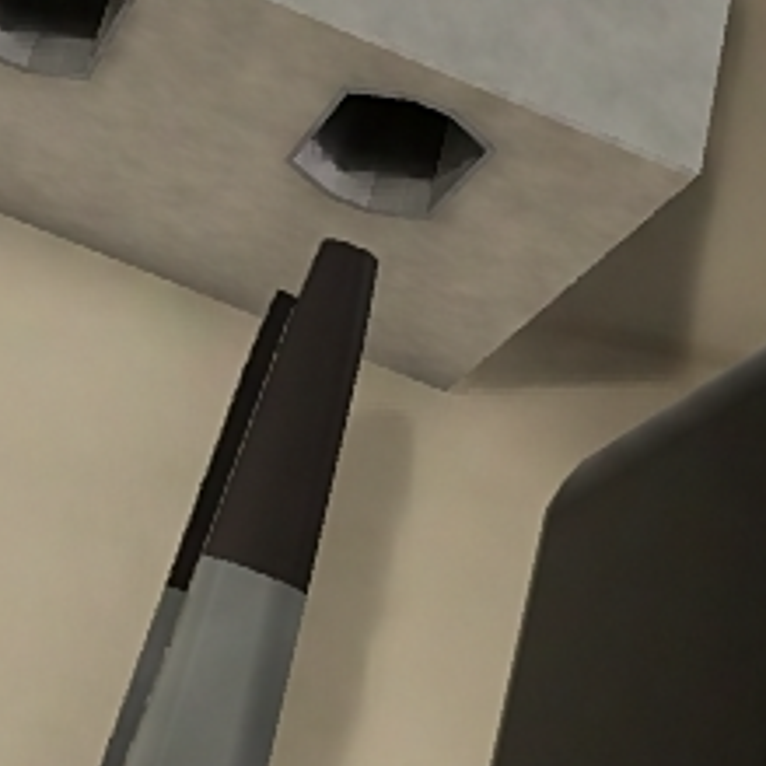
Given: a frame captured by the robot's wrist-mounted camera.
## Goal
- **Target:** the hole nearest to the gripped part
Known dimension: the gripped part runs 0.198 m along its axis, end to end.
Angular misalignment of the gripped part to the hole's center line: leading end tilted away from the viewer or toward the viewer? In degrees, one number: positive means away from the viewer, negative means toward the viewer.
-3.4
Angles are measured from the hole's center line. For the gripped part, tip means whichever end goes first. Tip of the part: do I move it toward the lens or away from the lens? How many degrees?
Away from the lens, 3.4°
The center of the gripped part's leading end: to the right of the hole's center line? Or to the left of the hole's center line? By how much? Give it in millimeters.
left, 2.7 mm
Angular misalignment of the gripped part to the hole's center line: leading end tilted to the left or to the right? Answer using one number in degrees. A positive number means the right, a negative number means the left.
1.0
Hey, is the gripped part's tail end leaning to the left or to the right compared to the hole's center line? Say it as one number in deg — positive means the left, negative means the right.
1.0
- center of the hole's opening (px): [388, 155]
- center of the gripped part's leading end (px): [325, 277]
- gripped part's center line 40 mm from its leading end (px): [200, 707]
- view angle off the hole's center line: 58.0°
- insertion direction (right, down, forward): [0.27, -0.81, 0.53]
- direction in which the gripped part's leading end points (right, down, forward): [0.29, -0.83, 0.48]
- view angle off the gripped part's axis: 64.7°
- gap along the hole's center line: 13.9 mm
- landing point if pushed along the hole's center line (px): [359, 148]
